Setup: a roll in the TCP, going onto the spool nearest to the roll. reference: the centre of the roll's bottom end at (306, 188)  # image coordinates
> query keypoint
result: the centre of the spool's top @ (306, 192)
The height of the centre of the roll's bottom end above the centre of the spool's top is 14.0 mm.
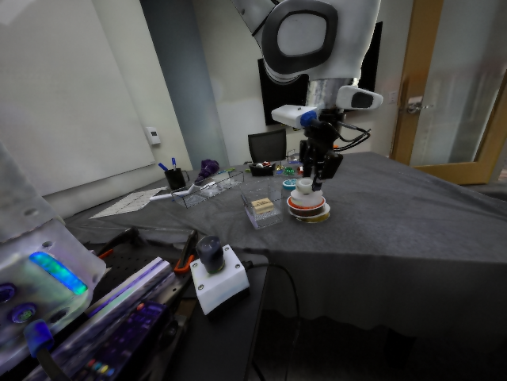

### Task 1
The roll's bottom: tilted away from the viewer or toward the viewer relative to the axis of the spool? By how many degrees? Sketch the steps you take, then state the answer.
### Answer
If it were straight, the roll would be seen about 68° from end-on
It's seen about 56° from end-on
Its tail end leans 68 - 56 = 12° toward the viewer, so its bottom points away from the viewer
=> 12 degrees away

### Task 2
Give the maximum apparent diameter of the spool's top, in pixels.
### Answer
32

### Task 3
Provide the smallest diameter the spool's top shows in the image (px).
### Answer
12

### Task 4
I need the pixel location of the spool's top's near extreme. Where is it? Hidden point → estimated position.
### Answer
(306, 199)

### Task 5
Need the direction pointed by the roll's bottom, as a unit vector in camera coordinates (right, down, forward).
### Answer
[0.18, 0.82, 0.54]

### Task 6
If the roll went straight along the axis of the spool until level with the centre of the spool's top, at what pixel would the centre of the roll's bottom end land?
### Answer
(306, 192)
